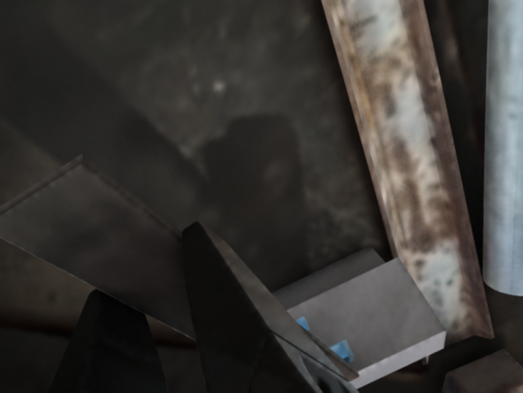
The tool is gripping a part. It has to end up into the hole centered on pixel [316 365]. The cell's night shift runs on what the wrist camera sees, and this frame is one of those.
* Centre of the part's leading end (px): (334, 386)
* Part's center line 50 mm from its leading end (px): (258, 335)
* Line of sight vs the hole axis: 16°
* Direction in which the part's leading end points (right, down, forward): [0.50, 0.56, 0.66]
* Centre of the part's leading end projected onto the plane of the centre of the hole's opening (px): (337, 391)

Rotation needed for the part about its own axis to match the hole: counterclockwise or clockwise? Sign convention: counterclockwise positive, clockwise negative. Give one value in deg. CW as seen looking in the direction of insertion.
0

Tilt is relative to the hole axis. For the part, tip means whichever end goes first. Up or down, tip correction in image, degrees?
Up 5°

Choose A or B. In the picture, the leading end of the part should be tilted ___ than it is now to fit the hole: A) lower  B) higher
B

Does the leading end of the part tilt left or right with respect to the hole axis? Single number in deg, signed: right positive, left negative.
+13

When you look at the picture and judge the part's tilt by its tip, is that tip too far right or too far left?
The tip is too far right.

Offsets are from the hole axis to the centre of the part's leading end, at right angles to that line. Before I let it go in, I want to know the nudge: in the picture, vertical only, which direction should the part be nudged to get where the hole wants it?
Up

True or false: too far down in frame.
True
